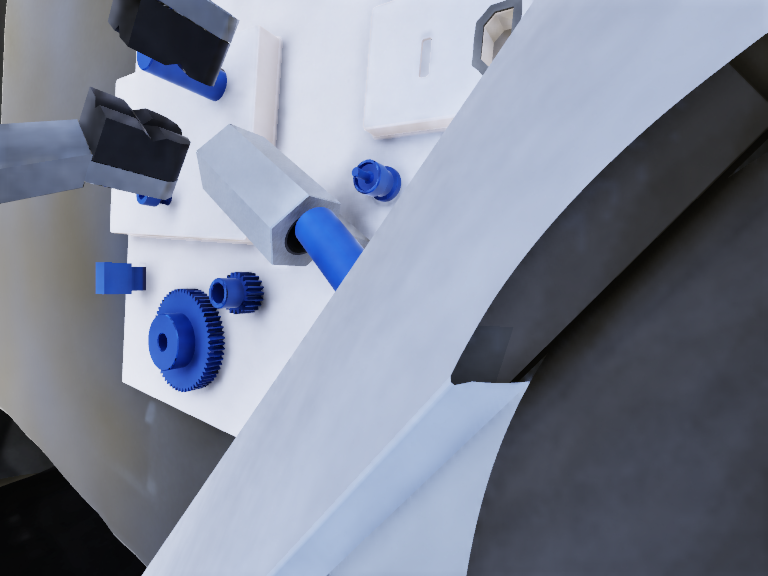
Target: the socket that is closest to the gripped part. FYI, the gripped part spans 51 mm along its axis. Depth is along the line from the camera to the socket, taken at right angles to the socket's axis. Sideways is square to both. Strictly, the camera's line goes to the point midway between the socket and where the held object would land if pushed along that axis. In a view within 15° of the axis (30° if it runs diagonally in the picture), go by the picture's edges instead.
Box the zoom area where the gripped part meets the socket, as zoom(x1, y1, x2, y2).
zoom(250, 110, 410, 270)
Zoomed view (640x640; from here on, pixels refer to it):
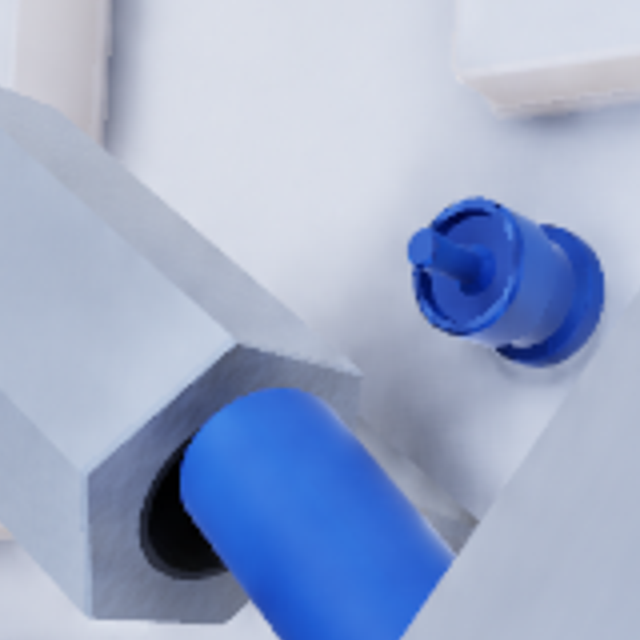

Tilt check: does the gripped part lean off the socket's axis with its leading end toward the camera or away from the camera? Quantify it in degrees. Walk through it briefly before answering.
If it were straight, the gripped part would be seen about 52° from end-on
It's seen about 45° from end-on
Its rear end leans 52 - 45 = 7° toward the camera, so its leading end points away from the camera
So: Away, 7°

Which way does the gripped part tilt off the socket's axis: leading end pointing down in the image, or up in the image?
Up

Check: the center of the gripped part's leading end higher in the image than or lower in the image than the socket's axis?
Higher

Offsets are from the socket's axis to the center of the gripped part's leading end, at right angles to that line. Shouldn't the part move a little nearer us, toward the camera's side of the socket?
No

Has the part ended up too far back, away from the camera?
No

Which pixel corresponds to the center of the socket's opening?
(229, 496)

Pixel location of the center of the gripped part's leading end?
(259, 458)

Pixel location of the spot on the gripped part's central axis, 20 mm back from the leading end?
(375, 608)

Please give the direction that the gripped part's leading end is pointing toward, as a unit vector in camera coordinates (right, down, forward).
[-0.54, -0.66, 0.53]

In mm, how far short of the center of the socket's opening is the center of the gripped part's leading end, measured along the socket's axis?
4.1 mm

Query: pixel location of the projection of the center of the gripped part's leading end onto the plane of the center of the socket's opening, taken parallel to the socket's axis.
(230, 431)

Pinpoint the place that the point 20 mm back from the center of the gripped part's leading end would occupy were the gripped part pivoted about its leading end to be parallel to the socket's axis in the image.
(410, 601)

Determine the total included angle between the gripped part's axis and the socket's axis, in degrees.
10°
